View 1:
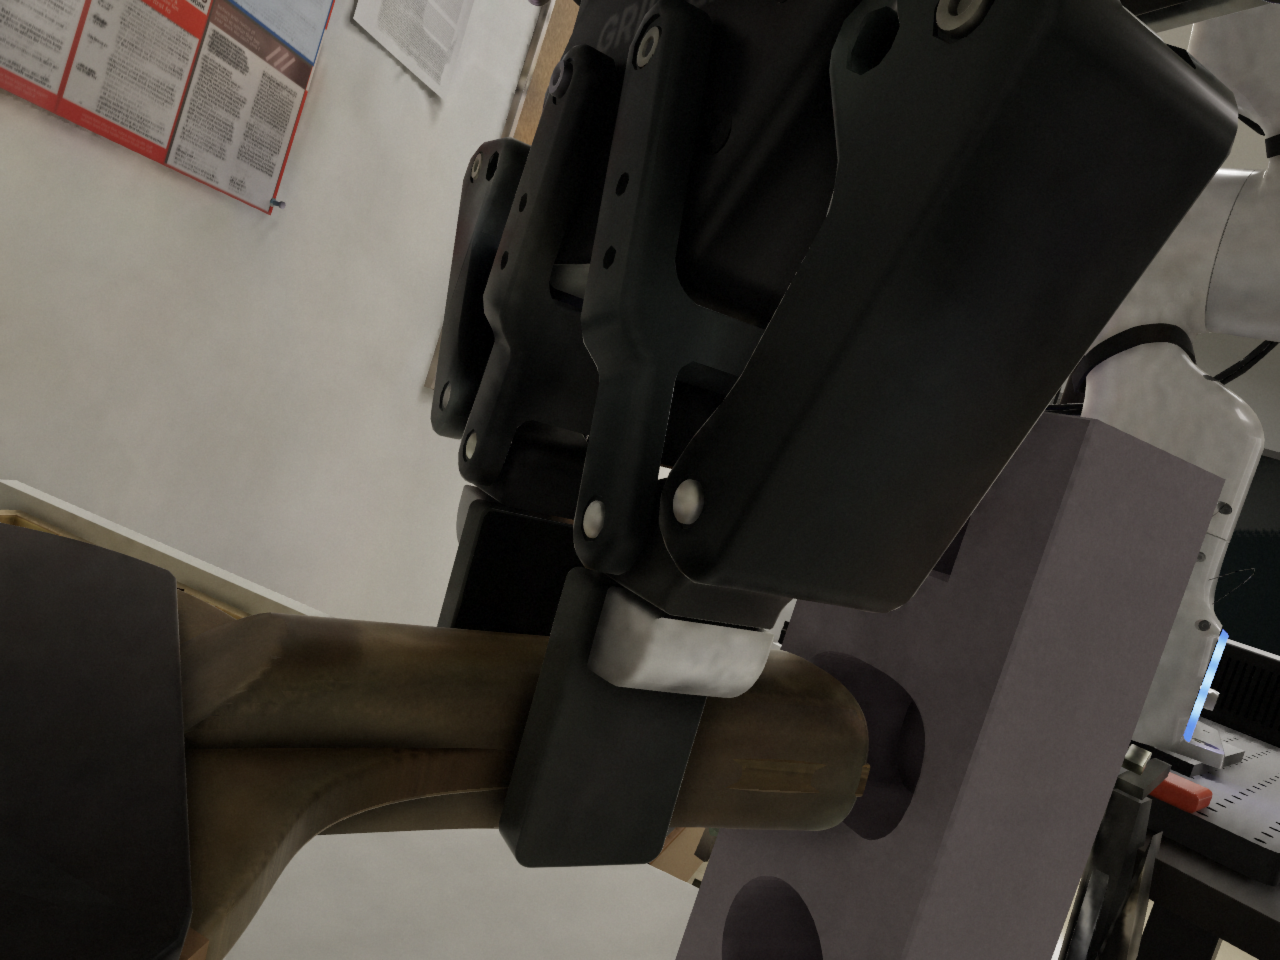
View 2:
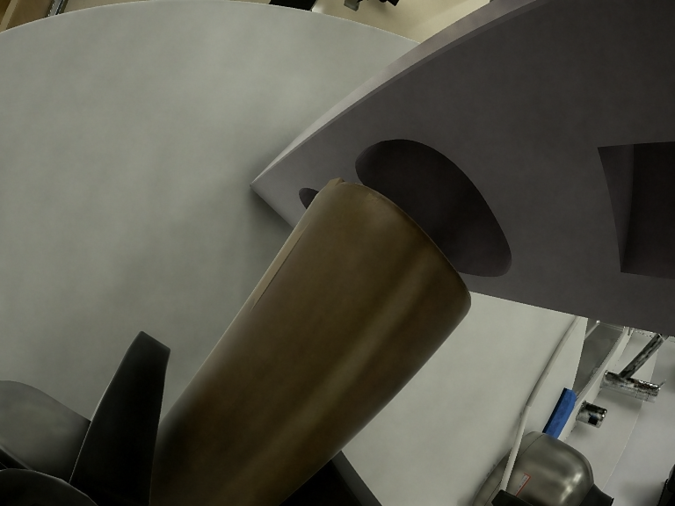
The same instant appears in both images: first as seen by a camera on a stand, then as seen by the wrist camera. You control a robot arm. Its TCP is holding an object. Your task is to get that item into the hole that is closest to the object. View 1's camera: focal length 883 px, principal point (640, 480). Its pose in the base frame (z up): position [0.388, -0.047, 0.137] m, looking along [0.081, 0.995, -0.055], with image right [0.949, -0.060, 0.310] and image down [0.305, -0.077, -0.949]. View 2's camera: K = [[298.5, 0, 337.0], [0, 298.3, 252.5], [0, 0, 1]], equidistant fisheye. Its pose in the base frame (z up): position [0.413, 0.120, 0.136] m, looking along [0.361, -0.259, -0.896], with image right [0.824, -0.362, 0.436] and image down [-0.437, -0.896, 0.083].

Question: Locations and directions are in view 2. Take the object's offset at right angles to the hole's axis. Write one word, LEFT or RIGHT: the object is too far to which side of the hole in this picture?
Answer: LEFT
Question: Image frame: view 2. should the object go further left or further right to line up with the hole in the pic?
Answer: further right
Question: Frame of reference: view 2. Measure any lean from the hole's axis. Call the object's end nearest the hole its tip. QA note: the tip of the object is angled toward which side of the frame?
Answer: Right
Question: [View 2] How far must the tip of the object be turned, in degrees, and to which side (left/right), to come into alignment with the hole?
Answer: 2 degrees, left
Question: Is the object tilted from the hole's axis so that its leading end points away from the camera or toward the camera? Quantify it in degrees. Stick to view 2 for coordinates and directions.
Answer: Toward, 5°
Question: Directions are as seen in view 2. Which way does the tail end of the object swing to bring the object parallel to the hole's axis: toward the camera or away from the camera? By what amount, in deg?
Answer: Toward, 5°
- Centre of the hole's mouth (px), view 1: (845, 739)
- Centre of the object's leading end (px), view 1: (804, 735)
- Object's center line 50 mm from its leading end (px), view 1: (548, 729)
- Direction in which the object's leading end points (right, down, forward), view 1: [0.86, 0.16, 0.49]
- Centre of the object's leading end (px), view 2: (401, 244)
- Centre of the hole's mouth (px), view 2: (432, 217)
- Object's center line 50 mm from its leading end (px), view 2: (230, 448)
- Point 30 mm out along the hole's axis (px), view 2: (334, 352)
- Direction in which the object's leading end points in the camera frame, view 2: [0.63, -0.77, 0.14]
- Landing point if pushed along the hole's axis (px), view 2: (424, 211)
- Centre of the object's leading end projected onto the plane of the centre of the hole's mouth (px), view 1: (838, 740)
